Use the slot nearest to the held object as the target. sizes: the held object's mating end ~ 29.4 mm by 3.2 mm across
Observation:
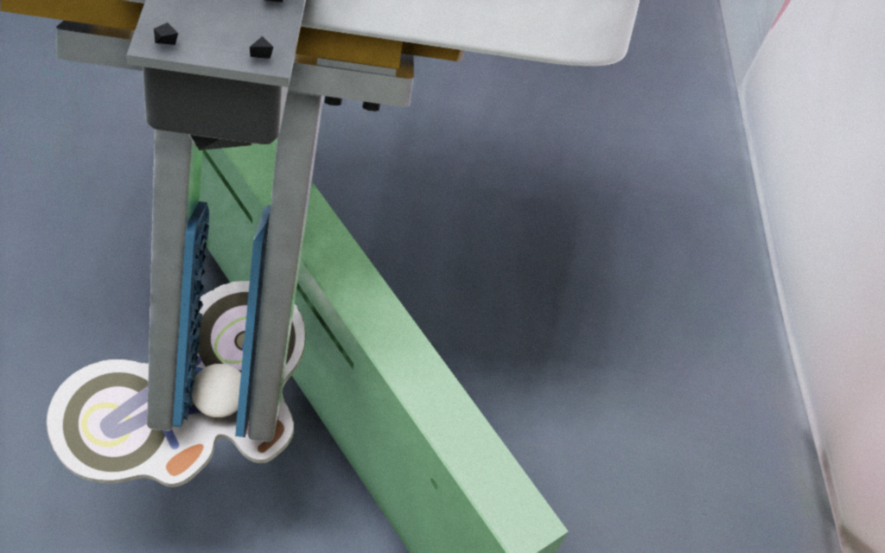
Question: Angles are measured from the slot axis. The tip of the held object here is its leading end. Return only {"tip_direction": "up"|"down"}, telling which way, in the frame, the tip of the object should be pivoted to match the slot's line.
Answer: {"tip_direction": "down"}

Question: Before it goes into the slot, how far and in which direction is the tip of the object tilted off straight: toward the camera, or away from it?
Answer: 2.9° toward the camera

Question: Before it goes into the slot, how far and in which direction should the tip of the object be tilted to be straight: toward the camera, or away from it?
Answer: 2.9° away from the camera

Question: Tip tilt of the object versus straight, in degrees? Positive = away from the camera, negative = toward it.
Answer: -2.9°

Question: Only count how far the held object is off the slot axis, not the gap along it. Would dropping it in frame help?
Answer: Yes

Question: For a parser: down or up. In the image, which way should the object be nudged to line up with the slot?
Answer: down

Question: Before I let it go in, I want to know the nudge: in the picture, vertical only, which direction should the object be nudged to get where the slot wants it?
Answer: Down

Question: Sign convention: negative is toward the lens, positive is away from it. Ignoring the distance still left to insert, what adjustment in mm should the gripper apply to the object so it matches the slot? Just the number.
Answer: -1.8
